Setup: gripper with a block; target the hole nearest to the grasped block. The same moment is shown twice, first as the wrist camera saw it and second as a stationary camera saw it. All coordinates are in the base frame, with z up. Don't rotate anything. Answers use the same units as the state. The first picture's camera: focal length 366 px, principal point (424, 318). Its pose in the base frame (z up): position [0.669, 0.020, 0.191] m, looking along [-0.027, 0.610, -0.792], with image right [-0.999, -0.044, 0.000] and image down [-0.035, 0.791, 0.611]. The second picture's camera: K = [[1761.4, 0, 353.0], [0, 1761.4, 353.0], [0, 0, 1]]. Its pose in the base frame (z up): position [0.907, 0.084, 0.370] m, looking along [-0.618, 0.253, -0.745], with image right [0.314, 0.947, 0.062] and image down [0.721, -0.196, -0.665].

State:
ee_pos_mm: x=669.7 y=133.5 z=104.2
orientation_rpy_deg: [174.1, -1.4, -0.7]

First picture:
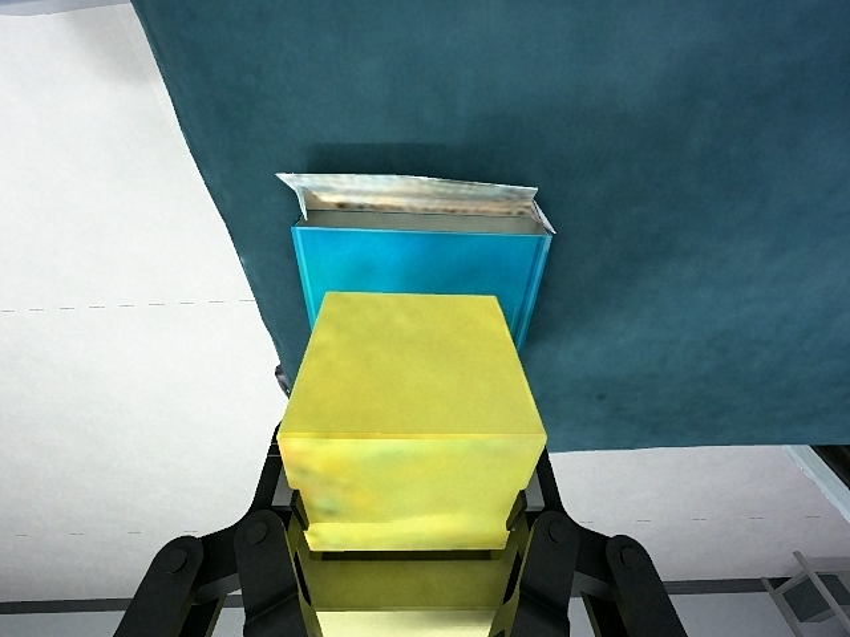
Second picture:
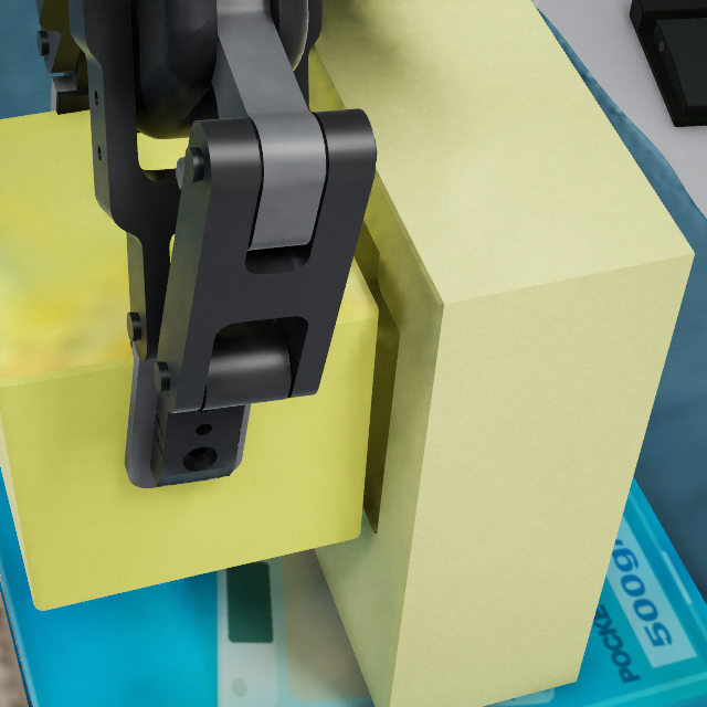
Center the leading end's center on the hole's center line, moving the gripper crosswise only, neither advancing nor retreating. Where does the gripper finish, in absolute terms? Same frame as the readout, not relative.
x=669.5 y=133.5 z=104.6
